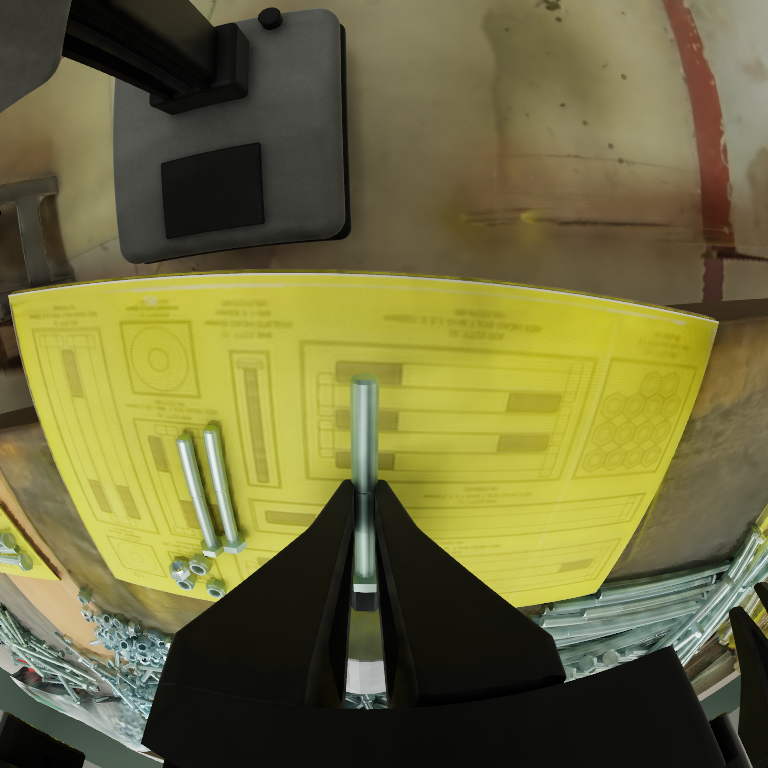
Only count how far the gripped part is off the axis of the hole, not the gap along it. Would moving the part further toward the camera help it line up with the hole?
No

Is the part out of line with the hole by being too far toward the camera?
Yes

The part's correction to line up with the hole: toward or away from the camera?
Away

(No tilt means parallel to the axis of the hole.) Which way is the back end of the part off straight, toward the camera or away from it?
Away from the camera, by 5.1°.

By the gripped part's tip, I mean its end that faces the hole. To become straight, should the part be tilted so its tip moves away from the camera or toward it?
It should be tilted so its tip moves away from the camera.
